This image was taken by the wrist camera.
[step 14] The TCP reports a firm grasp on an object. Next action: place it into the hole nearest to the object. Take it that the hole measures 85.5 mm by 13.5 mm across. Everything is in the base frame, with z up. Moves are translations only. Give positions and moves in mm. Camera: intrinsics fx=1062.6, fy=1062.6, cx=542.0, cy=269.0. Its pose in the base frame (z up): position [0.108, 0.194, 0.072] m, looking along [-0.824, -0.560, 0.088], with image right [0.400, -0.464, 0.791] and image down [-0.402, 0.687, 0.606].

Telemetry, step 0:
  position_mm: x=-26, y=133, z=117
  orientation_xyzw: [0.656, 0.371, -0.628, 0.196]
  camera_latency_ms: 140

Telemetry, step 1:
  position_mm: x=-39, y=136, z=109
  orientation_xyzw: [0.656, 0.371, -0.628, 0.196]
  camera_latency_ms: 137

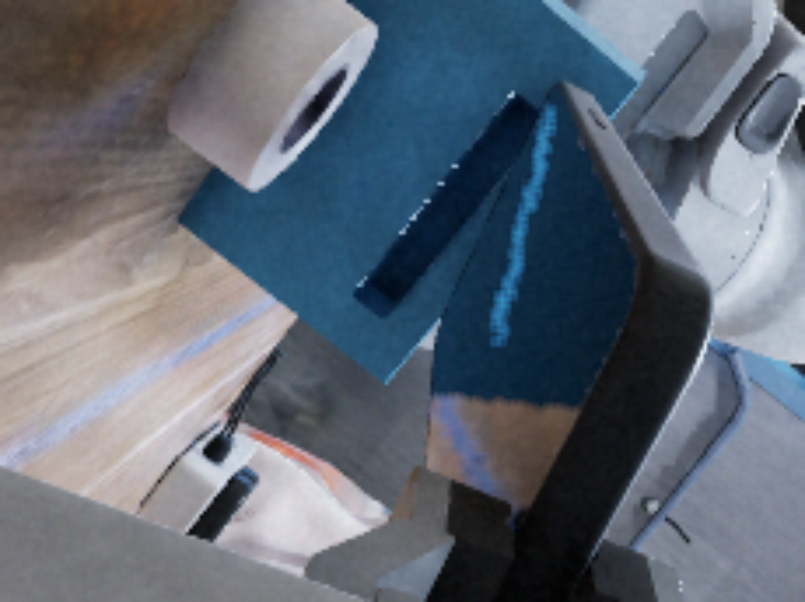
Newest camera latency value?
137 ms

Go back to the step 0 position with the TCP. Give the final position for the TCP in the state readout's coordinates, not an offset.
x=-26, y=133, z=117

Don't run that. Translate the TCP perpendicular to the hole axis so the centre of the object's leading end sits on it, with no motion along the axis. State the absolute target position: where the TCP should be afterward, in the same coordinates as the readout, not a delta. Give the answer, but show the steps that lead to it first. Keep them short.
Now at x=-39, y=136, z=109
Move by x=-14, y=10, z=-15
x: -39 - 14 = -53
y: 136 + 10 = 146
z: 109 - 15 = 94
Answer: x=-53, y=146, z=94
